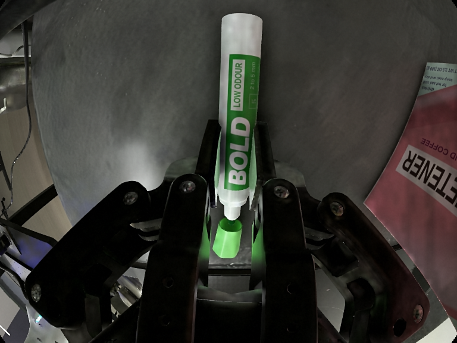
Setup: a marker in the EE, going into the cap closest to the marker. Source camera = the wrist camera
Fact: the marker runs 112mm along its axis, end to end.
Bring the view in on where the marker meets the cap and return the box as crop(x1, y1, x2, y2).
crop(180, 160, 280, 260)
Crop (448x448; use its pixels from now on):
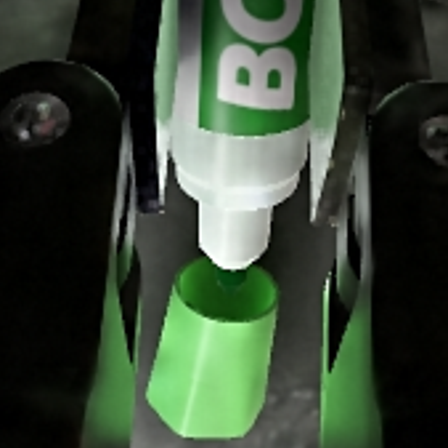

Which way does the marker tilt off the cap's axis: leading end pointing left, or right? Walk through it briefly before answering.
Leading end at (230, 292)
30 mm back along its center line: (241, 99)
If it were straight, that would be at (266, 100)
The difference has a component of 24.3 px left
At about 8.32 px/mm, that's 24.3 / 8.32 = 2.9 mm
Its rear end leans asin(2.9 / 30) = 6° that way, so its leading end points right
Answer: right

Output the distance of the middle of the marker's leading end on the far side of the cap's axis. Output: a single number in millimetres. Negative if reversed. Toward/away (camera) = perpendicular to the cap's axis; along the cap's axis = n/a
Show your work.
Leading end at (230, 292), cap at (227, 287)
Gap along the axis ≈ 2.1 mm
Pushed straight in, it lands at (227, 303)
Its miss has a component of 15.4 px closer to the camera
Scale that way ≈ 4.5 px/mm
Offset = 15.4 / 4.5 = 3.4 mm
Answer: -3.4

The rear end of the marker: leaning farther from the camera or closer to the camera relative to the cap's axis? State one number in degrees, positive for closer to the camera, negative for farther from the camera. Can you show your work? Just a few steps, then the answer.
If it were straight, the marker would be seen about 51° from end-on
It's seen about 50° from end-on
Its rear end leans 51 - 50 = 1° closer to the camera, so its leading end points farther from the camera
Answer: 1

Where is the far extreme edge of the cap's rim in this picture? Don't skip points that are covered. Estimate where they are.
(232, 258)

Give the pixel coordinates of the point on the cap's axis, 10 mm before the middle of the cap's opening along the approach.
(237, 231)

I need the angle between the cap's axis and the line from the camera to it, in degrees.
51

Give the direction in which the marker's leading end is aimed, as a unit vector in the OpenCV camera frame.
[-0.04, 0.91, 0.42]

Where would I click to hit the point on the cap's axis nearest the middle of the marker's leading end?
(229, 276)
